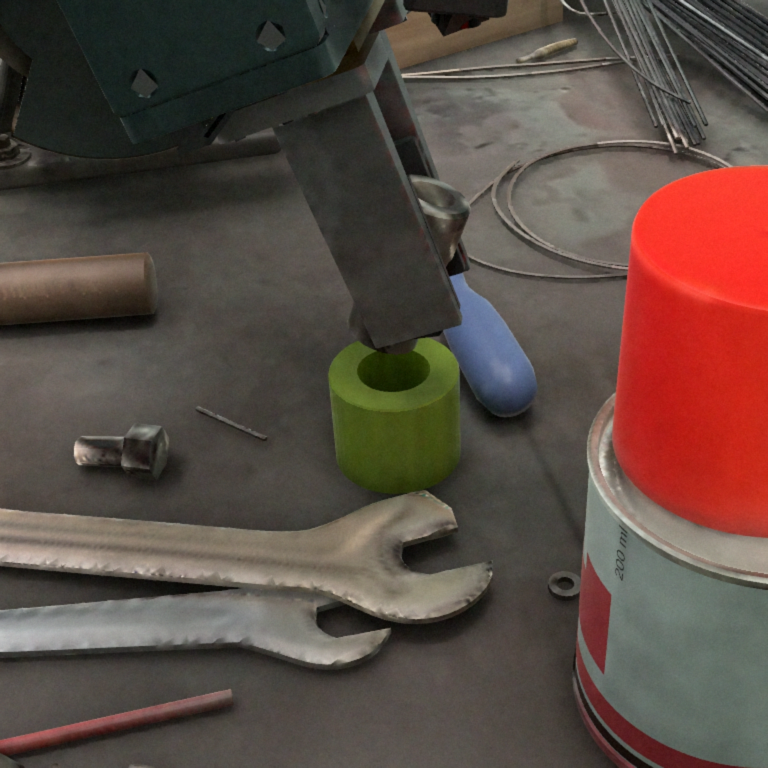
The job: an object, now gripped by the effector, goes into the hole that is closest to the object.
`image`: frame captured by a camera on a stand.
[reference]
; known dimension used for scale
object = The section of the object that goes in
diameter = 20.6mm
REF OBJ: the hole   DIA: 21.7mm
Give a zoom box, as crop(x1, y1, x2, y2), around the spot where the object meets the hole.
crop(170, 60, 570, 460)
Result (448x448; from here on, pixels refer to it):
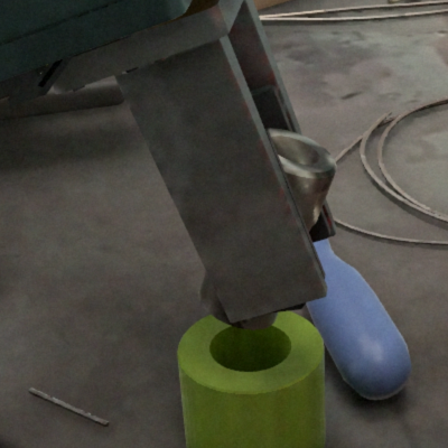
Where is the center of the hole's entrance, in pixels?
(250,346)
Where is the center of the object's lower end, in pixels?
(237,305)
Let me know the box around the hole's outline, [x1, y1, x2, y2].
[209, 322, 291, 371]
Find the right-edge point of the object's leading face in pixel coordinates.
(276,314)
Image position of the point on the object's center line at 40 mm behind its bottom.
(289,165)
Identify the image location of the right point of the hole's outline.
(291,344)
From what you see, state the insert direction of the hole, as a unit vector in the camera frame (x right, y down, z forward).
[0.05, 0.80, 0.60]
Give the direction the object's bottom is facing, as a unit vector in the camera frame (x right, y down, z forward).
[-0.30, 0.78, 0.54]
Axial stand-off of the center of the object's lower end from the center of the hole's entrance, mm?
19.9 mm
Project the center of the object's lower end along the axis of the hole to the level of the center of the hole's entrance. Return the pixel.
(241,368)
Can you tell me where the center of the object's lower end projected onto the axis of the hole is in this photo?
(246,283)
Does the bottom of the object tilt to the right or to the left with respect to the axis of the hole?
Left
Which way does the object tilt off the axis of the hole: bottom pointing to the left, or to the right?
Left
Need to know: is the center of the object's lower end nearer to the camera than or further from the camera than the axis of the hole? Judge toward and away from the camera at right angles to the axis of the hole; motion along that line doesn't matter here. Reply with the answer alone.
Nearer
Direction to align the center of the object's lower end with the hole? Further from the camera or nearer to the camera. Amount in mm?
Further, 9.2 mm
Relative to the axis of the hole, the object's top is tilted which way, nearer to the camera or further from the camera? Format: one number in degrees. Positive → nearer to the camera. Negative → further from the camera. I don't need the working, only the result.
-2
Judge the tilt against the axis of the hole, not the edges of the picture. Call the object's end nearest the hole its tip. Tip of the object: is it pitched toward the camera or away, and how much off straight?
Toward, 2°
